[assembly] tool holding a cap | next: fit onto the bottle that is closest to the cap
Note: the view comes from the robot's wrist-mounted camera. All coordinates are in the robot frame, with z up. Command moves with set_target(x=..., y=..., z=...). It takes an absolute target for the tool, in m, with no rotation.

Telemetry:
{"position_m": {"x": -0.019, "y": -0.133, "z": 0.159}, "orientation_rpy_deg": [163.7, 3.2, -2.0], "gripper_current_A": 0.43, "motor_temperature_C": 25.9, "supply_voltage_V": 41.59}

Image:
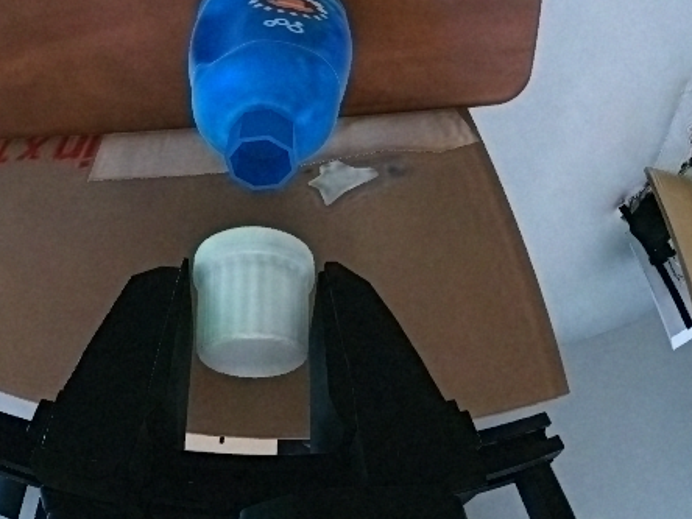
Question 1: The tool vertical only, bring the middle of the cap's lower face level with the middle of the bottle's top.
set_target(x=-0.019, y=-0.133, z=0.125)
